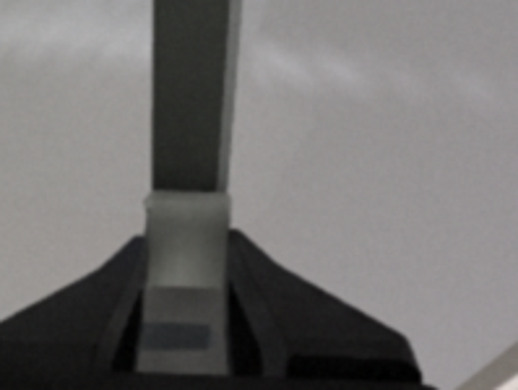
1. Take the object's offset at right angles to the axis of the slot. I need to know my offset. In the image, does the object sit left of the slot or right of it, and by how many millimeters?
Right of it, 2 mm

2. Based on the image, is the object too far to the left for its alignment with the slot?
No

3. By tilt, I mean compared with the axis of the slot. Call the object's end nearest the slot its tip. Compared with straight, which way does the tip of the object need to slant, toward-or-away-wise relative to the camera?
Away from the camera

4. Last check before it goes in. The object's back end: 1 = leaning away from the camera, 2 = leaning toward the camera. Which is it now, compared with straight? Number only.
1
